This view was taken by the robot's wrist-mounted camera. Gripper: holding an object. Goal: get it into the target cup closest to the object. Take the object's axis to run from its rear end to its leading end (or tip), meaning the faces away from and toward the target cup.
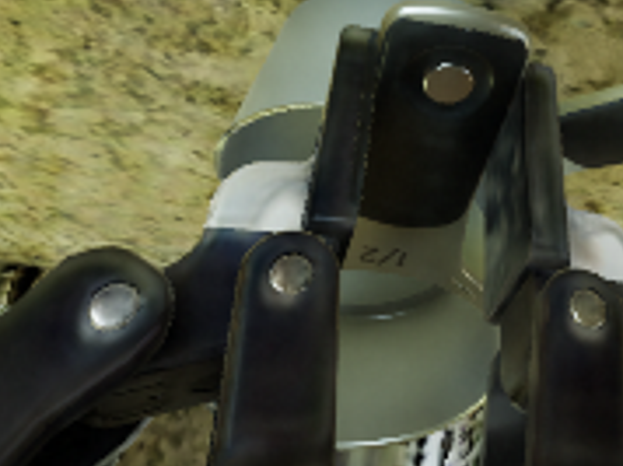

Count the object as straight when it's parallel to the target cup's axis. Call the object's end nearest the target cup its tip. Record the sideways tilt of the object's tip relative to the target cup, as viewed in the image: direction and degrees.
Left, 5.8°

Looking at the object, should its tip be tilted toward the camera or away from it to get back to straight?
toward
